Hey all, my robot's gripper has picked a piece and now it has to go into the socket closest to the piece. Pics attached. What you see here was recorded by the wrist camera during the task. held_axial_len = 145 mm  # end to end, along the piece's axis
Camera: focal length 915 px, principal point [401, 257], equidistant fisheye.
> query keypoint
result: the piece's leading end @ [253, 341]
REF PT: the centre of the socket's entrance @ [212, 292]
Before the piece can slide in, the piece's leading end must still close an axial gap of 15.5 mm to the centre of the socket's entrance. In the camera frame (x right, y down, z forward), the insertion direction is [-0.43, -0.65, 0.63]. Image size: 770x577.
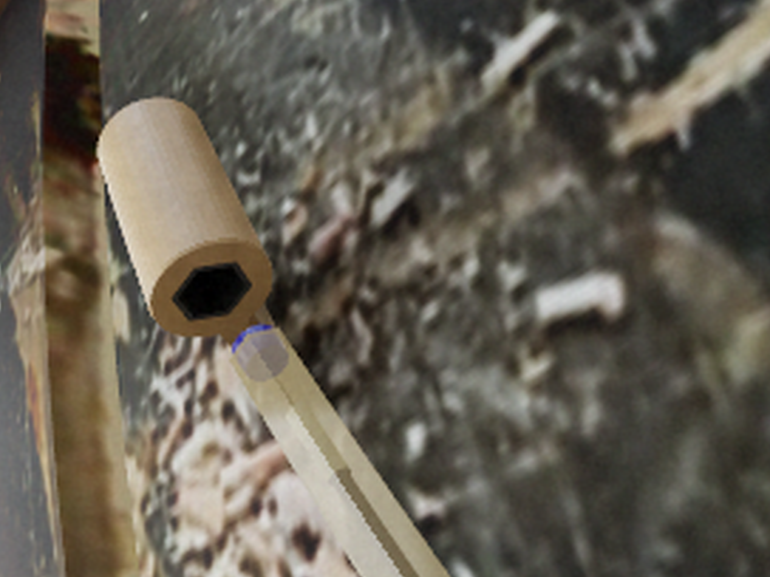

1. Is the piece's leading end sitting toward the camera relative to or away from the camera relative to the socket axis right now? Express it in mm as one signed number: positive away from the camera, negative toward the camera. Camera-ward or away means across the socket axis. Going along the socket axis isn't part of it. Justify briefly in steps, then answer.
Leading end at [253, 341], socket at [212, 292]
Gap along the axis ≈ 15.5 mm
Pushed straight in, it lands at [214, 255]
Its miss has a component of 32.2 px toward the camera
Scale that way ≈ 5.32 px/mm
Offset = 32.2 / 5.32 = 6.1 mm
So: -6.1
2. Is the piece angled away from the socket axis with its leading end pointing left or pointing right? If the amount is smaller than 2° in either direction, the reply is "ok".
left
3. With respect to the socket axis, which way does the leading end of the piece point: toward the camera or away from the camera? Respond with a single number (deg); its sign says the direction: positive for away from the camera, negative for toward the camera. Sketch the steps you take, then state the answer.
If it were straight, the piece would be seen about 51° from end-on
It's seen about 48° from end-on
Its back end leans 51 - 48 = 3° toward the camera, so its leading end points away from the camera
So: 3
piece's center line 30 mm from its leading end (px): [377, 535]
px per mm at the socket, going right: 7.5
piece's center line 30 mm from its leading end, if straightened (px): [356, 556]
